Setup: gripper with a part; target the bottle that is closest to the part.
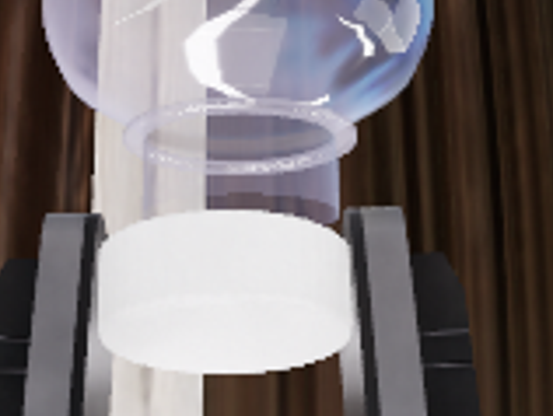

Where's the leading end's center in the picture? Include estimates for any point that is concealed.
x=224, y=259
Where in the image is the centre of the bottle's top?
x=240, y=144
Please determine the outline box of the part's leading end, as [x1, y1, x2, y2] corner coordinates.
[97, 208, 351, 300]
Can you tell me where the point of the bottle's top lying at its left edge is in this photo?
x=122, y=145
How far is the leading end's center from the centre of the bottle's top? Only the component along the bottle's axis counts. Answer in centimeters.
1.57 cm
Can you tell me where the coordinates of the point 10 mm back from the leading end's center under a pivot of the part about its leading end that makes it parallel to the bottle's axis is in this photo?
x=224, y=338
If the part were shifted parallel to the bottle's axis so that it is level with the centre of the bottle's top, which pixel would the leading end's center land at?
x=224, y=139
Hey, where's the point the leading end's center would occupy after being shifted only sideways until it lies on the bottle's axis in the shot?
x=240, y=262
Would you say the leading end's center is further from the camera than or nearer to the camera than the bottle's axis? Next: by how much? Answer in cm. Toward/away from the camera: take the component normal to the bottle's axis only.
Nearer, 0.24 cm
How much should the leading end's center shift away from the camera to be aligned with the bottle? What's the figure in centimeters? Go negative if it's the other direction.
0.24
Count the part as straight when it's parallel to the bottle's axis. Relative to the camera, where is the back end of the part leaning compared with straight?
Toward the camera
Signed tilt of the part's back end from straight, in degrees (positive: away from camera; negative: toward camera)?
-11°
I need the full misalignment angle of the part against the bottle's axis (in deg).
11 degrees
